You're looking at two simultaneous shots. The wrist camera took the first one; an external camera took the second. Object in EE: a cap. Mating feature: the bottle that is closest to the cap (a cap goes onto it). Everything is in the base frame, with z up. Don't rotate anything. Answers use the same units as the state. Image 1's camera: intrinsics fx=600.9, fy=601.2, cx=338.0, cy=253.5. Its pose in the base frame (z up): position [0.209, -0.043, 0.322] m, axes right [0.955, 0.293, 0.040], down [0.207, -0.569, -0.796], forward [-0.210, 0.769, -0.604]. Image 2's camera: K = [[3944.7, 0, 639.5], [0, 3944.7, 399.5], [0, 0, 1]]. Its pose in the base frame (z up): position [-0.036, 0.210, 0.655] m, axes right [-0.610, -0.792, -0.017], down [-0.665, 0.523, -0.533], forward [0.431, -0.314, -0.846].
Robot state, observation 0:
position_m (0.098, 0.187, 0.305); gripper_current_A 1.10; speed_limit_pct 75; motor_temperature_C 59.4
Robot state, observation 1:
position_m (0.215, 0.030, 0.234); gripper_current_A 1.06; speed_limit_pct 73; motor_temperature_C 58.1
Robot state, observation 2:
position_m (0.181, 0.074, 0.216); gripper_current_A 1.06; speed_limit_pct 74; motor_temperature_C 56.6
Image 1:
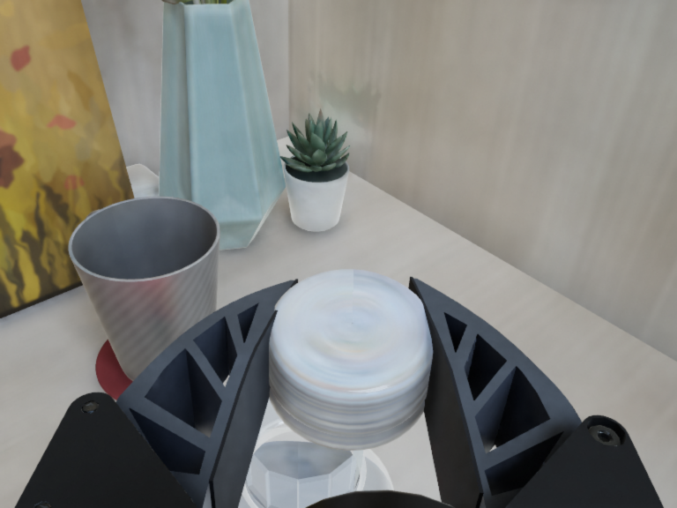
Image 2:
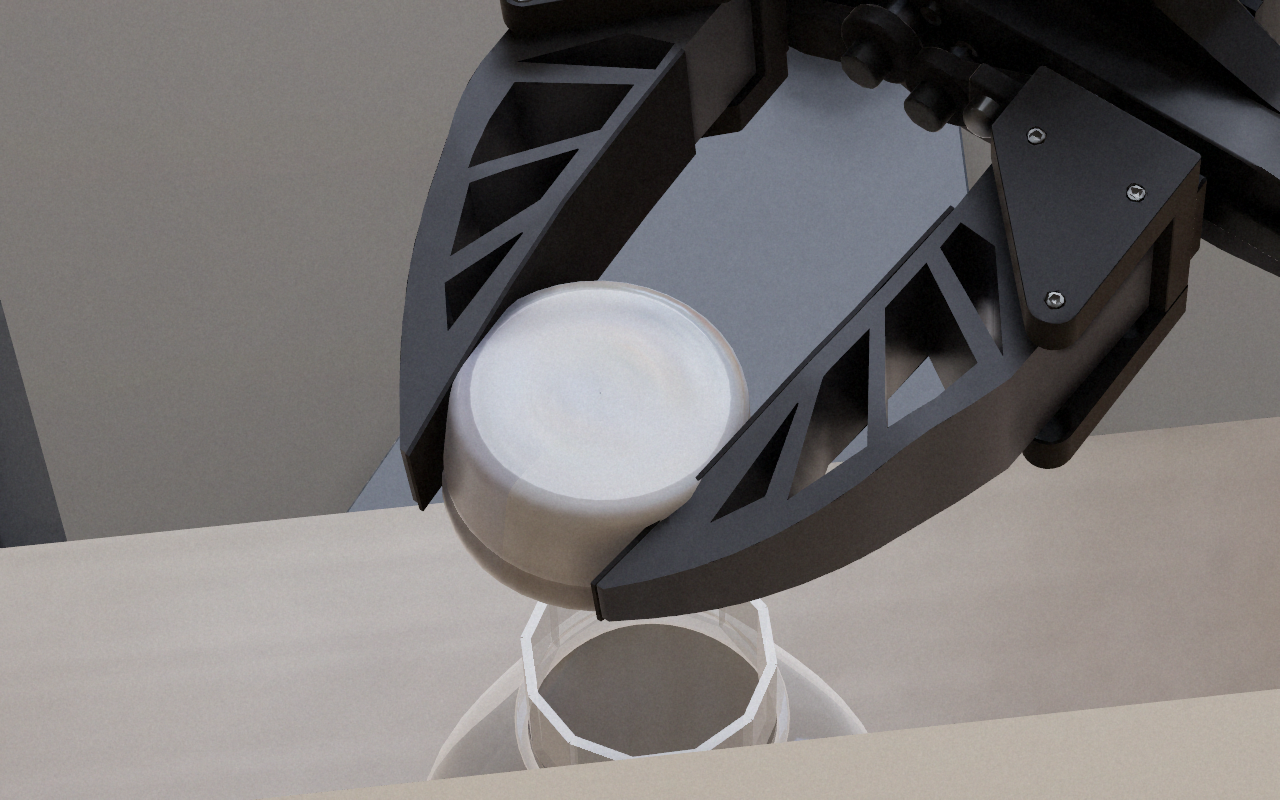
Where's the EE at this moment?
(0.181, 0.074, 0.216)
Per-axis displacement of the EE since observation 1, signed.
(-0.034, 0.044, -0.018)
